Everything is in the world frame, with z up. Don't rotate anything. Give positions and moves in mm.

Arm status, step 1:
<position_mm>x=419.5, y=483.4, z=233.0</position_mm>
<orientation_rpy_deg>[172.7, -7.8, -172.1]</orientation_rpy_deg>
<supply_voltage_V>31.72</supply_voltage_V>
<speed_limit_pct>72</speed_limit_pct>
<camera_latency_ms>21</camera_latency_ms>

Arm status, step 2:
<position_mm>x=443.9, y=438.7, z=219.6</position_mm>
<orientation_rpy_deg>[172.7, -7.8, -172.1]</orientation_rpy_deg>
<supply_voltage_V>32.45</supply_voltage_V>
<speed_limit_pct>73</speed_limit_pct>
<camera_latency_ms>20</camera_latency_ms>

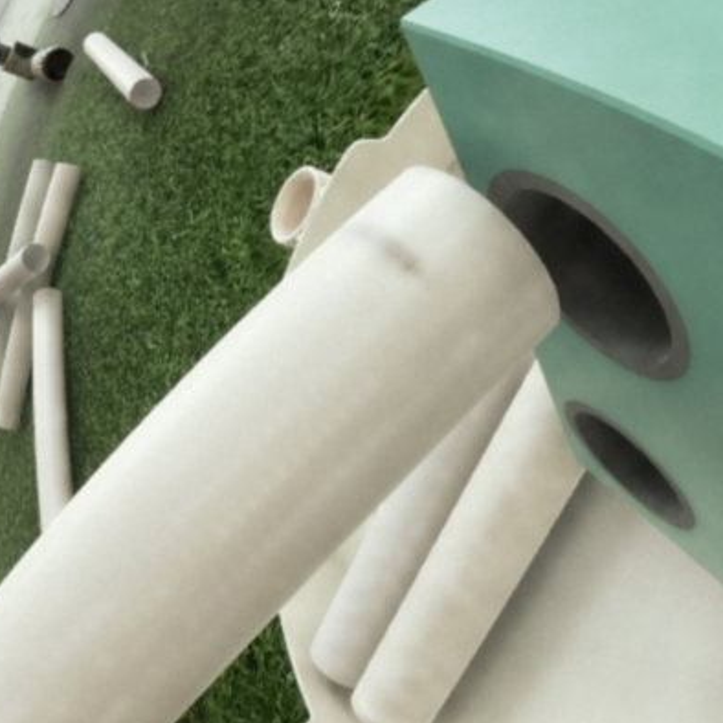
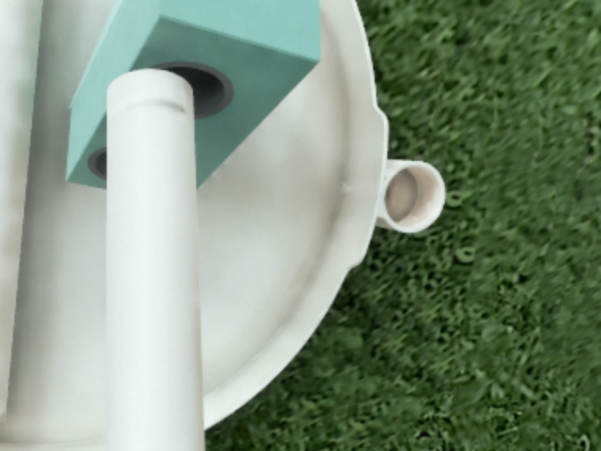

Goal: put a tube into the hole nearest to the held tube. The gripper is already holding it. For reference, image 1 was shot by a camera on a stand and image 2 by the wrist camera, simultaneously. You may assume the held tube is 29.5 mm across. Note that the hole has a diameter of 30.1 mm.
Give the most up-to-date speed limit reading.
73%
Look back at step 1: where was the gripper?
x=419.5, y=483.4, z=233.0
